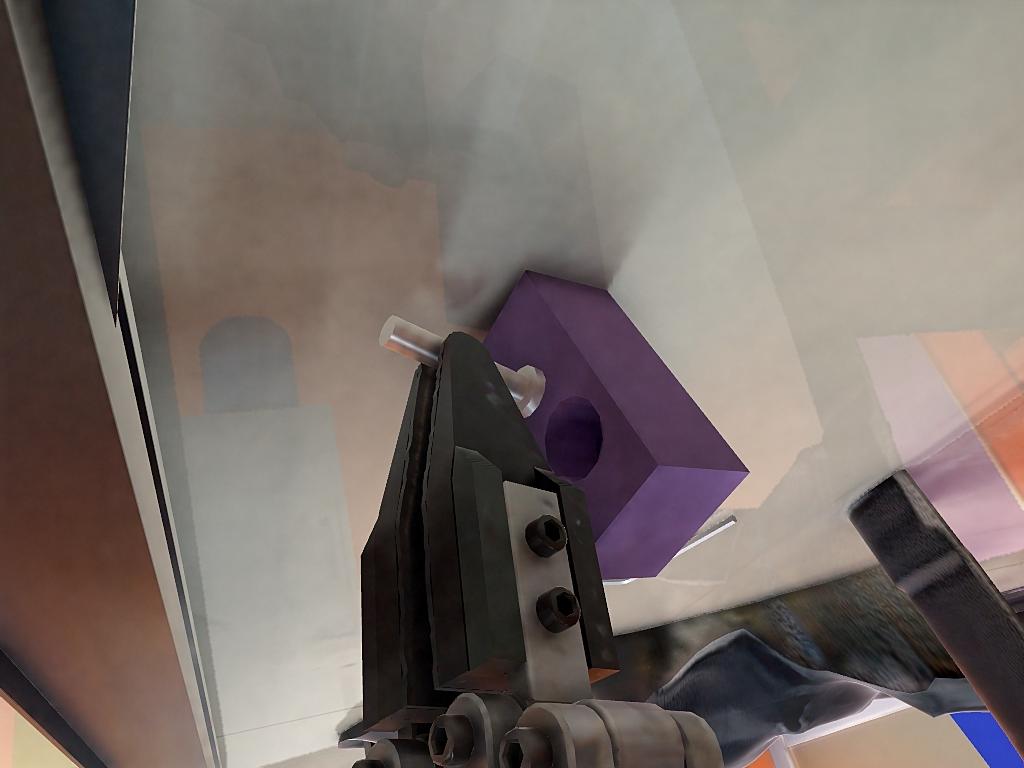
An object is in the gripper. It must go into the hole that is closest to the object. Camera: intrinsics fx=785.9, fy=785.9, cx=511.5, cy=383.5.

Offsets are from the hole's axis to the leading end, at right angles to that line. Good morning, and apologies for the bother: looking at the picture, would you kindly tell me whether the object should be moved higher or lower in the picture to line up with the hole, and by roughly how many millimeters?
Lower, by 7.3 mm

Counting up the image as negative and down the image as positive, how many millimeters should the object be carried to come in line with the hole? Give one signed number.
+7.3 mm

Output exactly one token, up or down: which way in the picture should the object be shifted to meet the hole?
down

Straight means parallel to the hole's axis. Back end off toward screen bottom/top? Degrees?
Toward screen top, 14°

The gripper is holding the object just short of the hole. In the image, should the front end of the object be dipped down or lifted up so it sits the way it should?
up

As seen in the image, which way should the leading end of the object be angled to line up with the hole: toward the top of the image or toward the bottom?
top

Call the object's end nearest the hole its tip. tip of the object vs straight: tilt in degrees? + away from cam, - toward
-6°

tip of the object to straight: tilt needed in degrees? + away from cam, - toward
+6°

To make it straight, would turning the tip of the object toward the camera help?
No

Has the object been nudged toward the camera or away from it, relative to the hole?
Away from it

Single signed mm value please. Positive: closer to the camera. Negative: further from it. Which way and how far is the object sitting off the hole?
-6.7
